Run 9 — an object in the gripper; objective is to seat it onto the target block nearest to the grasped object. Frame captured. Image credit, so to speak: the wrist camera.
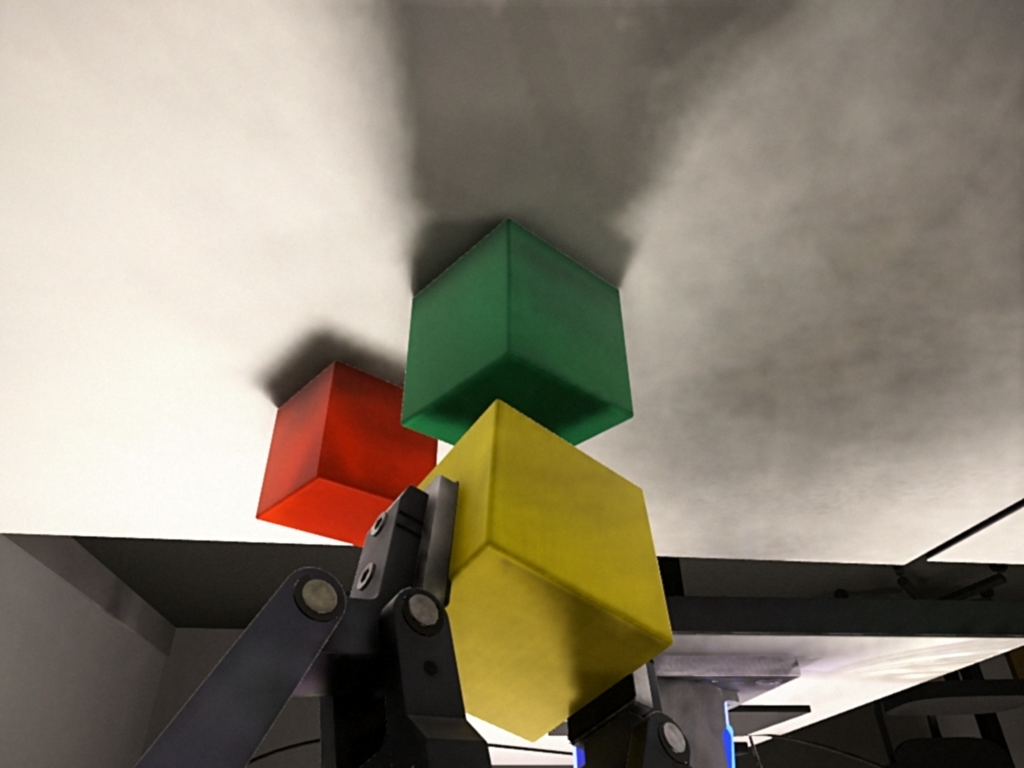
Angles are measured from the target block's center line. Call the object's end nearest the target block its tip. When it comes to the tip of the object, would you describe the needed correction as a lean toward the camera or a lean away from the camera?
Toward
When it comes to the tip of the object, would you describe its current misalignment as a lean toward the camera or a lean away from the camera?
Away
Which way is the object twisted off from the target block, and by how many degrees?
Counterclockwise, 5°
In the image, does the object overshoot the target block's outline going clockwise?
No.
